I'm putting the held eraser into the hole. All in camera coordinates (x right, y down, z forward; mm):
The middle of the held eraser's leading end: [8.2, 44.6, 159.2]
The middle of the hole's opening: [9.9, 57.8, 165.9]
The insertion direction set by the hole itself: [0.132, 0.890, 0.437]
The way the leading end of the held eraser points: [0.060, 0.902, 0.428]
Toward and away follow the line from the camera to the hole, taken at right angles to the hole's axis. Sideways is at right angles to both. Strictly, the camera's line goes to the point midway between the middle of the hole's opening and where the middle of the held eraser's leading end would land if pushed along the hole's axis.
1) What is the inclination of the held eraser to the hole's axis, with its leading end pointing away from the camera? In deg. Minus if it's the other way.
-0.5
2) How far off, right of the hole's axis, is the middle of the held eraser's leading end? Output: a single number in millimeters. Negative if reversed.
+0.2
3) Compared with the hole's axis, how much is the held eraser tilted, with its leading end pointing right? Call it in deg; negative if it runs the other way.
-4.2
